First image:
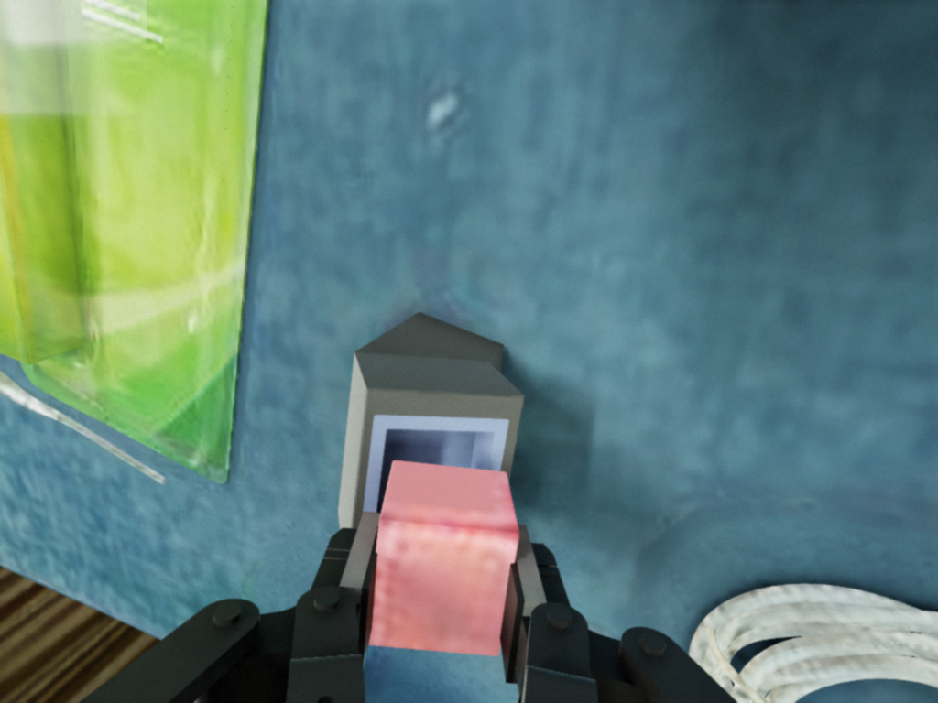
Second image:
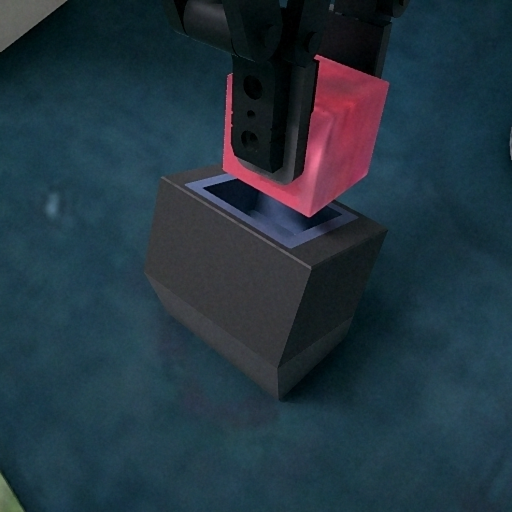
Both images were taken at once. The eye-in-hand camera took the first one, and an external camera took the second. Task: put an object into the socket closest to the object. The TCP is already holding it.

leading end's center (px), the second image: (295, 172)

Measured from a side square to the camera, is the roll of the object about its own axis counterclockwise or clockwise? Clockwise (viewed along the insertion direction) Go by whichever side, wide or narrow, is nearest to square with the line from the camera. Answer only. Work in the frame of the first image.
clockwise
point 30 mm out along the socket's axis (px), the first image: (458, 536)
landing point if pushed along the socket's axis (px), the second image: (285, 207)
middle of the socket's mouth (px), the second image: (274, 201)
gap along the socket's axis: 13.4 mm
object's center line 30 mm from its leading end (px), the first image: (441, 581)
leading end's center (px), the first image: (443, 519)
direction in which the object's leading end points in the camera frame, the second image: [-0.08, 0.74, 0.66]
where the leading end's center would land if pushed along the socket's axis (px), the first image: (433, 497)

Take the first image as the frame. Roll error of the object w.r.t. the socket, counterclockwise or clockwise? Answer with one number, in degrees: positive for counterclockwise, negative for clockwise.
1
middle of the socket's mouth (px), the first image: (434, 483)

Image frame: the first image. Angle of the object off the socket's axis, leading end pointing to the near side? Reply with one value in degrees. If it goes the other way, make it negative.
-7

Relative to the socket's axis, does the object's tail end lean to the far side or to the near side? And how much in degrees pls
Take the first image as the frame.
near side, 7°
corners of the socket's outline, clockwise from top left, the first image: (386, 428), (494, 431), (477, 532), (373, 536)
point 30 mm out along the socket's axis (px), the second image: (297, 120)

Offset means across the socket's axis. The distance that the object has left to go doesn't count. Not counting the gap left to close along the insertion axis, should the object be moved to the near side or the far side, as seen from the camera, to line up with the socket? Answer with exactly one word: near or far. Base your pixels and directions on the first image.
near
